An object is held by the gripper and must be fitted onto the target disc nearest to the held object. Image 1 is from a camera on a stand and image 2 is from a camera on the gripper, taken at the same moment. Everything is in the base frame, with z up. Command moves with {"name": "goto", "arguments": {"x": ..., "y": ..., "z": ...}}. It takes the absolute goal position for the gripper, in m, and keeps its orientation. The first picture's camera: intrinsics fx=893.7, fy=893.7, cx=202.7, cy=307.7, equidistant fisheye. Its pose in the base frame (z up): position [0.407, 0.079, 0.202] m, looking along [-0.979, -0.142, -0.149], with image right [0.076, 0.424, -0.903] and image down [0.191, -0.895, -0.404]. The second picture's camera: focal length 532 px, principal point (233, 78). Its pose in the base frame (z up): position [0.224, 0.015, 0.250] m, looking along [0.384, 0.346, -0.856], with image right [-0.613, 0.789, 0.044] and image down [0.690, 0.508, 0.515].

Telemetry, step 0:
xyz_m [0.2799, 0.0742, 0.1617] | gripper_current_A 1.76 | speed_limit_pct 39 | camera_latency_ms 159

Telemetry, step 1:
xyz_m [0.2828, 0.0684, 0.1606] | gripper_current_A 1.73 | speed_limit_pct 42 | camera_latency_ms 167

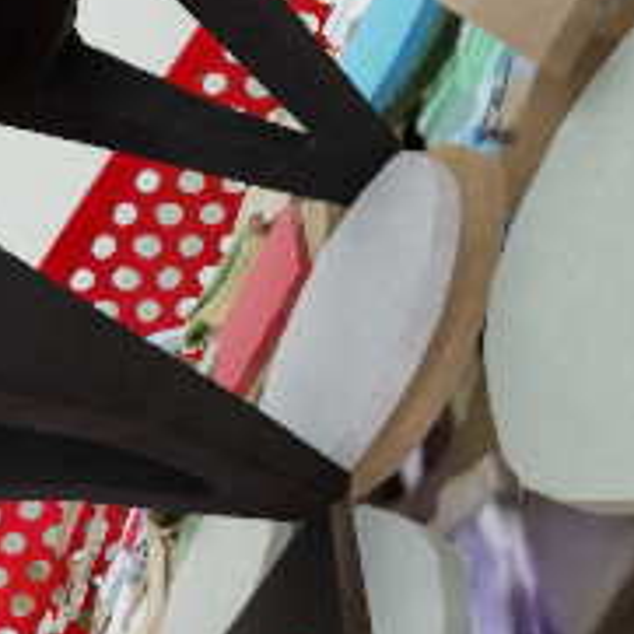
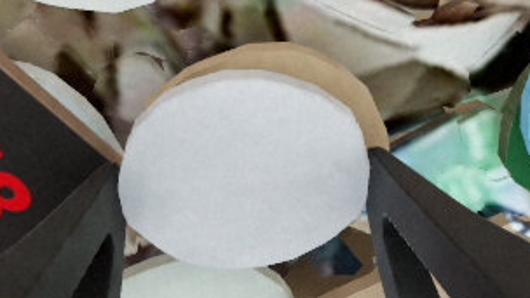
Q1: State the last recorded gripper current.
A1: 1.73 A
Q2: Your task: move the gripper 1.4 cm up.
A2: {"name": "goto", "arguments": {"x": 0.2828, "y": 0.0684, "z": 0.1746}}
